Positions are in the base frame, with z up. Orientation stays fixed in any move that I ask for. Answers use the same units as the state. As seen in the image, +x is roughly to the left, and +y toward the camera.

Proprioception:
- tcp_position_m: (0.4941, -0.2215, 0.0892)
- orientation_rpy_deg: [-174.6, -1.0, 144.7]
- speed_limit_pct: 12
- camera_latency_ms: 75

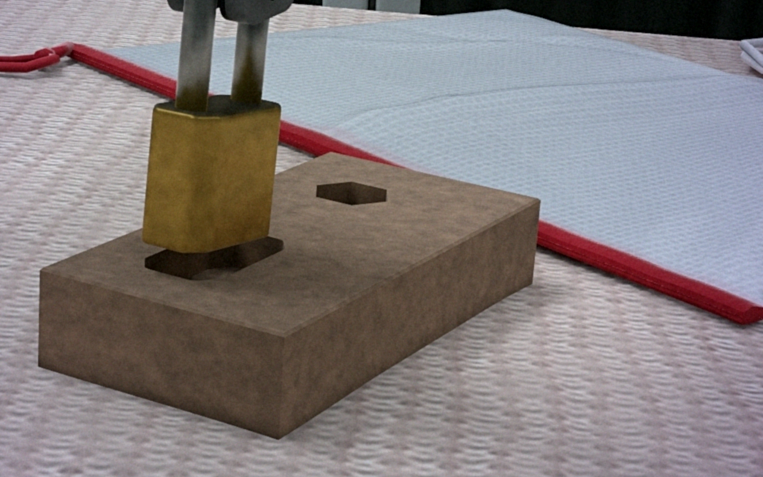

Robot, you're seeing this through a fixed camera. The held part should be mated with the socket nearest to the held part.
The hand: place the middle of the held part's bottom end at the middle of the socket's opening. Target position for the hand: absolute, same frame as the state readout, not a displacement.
(0.4916, -0.2254, 0.0840)
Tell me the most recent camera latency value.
75 ms
